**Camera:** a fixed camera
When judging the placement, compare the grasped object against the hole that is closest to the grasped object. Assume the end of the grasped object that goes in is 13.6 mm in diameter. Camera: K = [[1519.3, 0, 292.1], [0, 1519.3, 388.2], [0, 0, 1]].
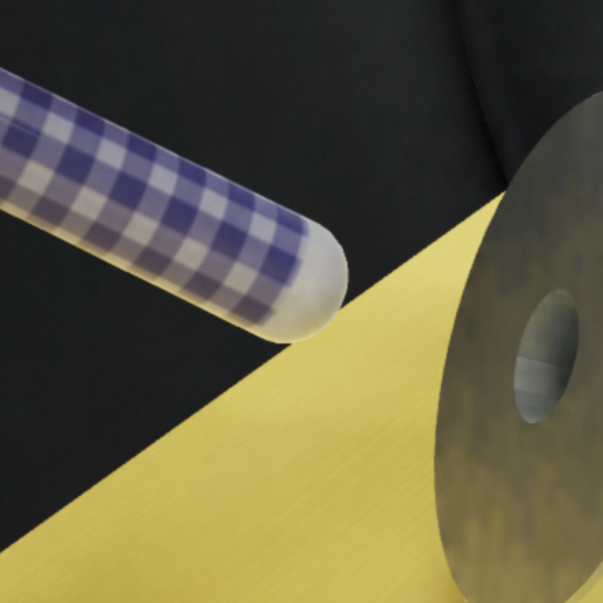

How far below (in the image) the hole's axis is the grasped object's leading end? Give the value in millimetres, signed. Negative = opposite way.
-0.2
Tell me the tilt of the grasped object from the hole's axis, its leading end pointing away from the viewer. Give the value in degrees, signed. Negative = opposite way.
5
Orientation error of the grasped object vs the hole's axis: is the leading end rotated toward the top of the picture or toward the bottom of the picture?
down
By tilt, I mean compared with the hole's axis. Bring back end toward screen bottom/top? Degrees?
Toward screen bottom, 13°
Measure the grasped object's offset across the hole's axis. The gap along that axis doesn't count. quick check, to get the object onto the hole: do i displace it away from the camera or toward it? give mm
toward the camera, 9.7 mm
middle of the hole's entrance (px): (545, 356)
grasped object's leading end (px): (336, 305)
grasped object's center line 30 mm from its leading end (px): (91, 179)
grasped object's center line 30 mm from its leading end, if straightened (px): (66, 241)
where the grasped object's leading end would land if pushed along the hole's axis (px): (510, 346)
